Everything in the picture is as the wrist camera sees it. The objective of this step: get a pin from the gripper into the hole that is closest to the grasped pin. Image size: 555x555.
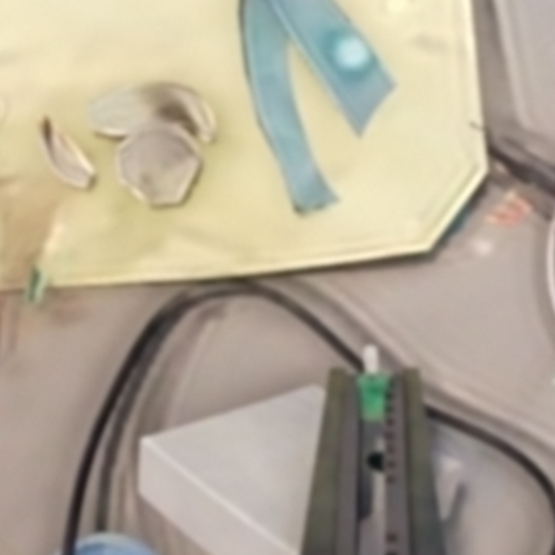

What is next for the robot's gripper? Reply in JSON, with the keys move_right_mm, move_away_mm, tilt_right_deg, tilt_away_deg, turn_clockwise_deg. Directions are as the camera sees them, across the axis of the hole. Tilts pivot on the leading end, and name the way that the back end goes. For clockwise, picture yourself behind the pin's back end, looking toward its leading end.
{"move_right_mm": 5.2, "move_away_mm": -1.6, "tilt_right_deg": 11, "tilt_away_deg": 12, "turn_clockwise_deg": 0}
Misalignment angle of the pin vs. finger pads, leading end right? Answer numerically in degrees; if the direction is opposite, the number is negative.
2
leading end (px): (375, 412)
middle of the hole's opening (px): (390, 463)
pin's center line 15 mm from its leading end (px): (370, 354)
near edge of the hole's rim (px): (388, 473)
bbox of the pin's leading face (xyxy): [358, 402, 392, 422]
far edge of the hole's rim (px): (392, 453)
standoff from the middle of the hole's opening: 10.9 mm
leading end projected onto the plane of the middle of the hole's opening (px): (367, 455)
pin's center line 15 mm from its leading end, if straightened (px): (387, 349)
